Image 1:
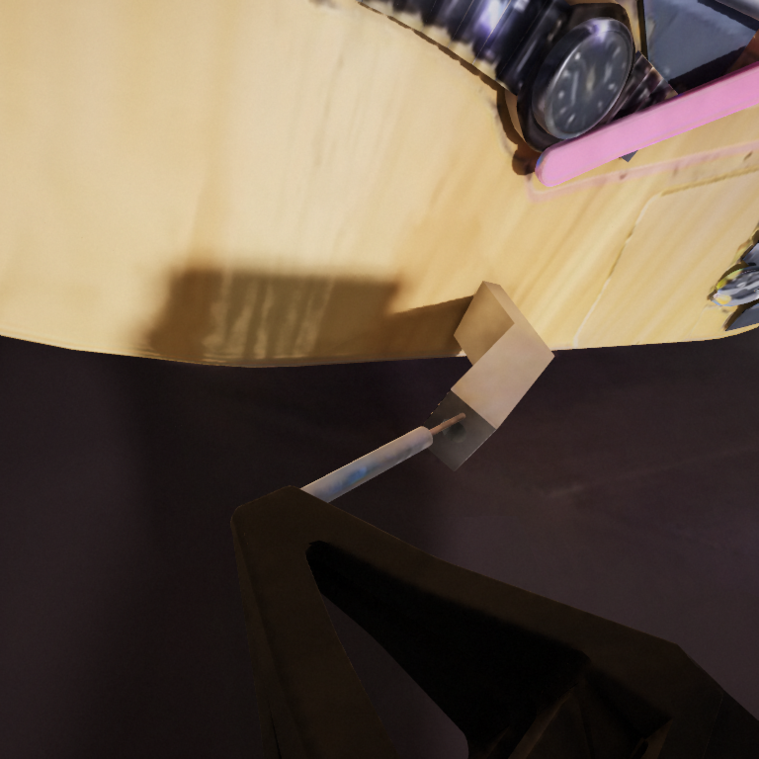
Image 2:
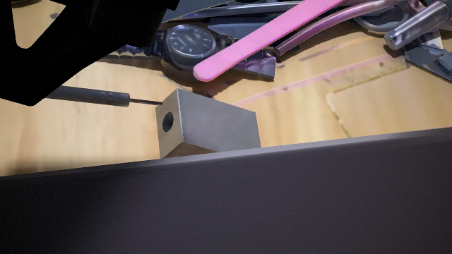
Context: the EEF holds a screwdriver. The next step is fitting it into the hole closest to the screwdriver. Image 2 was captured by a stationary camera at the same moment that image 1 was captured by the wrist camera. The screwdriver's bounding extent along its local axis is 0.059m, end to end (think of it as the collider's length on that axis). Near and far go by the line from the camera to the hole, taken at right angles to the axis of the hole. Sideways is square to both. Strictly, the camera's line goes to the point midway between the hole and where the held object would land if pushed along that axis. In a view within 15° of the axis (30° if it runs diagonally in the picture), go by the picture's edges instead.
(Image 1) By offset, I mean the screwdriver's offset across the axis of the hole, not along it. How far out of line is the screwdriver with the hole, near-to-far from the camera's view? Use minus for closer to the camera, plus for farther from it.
-9 mm
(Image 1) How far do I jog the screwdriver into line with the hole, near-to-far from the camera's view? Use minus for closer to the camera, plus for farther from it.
+9 mm
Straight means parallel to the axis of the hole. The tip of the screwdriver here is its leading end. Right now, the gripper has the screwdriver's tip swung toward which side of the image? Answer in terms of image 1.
Right
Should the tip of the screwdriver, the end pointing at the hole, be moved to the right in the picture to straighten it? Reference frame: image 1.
No
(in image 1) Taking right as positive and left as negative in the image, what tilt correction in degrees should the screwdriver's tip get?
-15°
